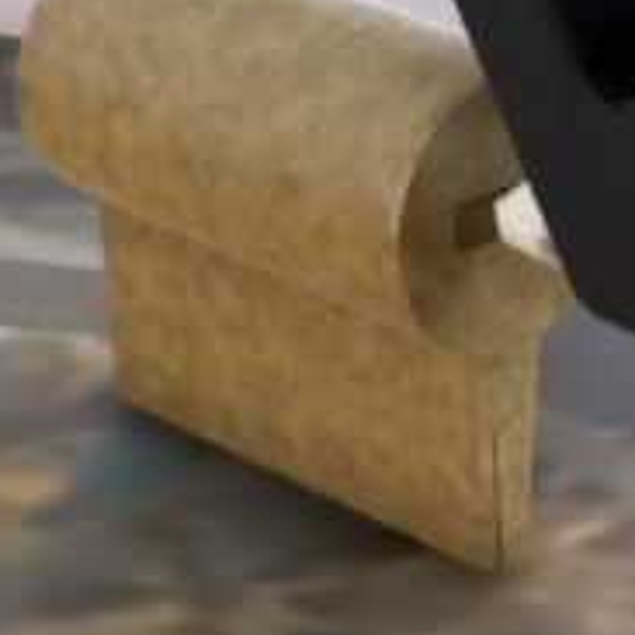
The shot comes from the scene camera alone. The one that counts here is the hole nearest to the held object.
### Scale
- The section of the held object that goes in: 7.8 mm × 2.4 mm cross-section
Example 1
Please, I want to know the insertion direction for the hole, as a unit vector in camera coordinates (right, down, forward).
[-0.63, -0.30, 0.72]
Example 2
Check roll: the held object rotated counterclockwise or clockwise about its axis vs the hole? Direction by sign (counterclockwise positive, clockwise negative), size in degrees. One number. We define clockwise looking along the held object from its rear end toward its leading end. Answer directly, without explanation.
12
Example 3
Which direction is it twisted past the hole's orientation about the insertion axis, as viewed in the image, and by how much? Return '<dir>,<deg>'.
counterclockwise,12
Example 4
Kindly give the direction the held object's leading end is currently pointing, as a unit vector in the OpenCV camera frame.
[-0.58, -0.29, 0.76]
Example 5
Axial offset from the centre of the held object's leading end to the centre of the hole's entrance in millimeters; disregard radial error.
1.7 mm
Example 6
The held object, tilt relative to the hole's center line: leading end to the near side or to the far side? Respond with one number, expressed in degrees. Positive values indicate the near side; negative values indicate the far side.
-4
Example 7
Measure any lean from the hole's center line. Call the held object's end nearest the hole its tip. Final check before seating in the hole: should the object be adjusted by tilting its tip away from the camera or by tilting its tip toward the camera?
It should be adjusted by tilting its tip 4° toward the camera.
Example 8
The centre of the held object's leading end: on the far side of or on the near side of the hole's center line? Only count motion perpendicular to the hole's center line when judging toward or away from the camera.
near side
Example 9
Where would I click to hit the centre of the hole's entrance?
(510, 211)
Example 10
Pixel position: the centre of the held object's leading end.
(523, 195)
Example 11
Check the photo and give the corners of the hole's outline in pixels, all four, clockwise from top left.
(453, 204), (566, 167), (566, 218), (453, 255)
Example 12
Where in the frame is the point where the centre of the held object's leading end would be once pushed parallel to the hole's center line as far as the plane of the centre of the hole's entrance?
(503, 187)
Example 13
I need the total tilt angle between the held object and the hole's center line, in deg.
4
